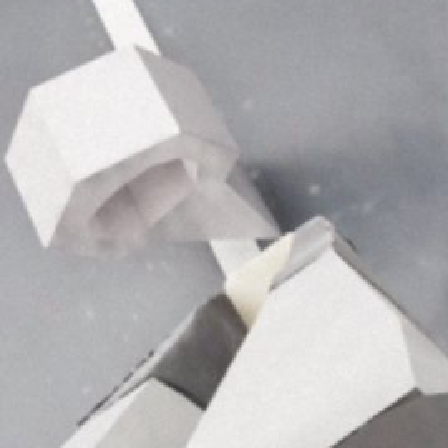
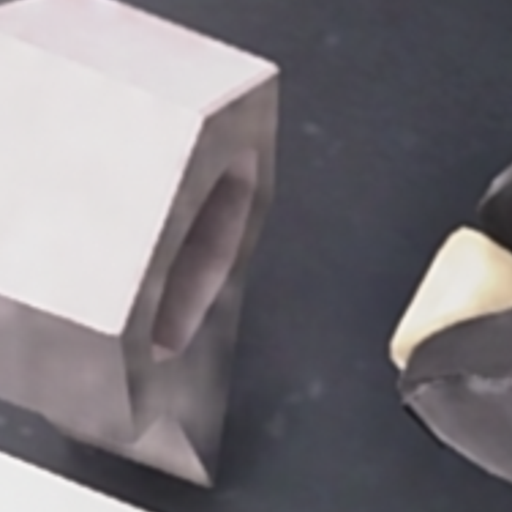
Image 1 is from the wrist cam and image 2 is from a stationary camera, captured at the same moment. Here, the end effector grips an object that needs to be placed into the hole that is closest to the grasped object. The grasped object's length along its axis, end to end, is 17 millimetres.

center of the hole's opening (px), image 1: (144,200)
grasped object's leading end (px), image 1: (263,253)
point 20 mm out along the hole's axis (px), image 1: (200,309)
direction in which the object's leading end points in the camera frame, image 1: [-0.52, -0.82, 0.26]
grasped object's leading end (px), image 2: (421,288)
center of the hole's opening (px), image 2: (207,256)
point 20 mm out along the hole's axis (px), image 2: (438,344)
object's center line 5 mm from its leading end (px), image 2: (468,317)
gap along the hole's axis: 16 mm
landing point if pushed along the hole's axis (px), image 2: (254,224)
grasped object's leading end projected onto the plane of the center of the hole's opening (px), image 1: (216,170)

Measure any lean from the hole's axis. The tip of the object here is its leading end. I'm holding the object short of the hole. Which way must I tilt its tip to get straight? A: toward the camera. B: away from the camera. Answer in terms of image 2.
B

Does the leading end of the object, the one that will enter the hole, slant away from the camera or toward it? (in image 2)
toward

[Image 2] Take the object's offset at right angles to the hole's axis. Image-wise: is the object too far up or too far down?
Too far up

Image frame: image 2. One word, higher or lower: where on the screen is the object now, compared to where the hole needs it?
higher

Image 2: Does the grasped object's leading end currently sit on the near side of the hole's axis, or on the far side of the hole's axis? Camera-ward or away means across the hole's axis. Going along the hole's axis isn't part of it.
far side

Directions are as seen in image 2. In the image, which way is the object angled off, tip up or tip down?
Tip up

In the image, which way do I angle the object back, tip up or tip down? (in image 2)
Tip down

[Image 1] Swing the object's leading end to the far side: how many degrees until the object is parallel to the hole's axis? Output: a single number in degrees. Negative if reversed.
13

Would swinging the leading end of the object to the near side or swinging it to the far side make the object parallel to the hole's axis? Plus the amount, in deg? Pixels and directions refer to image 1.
far side, 13 degrees
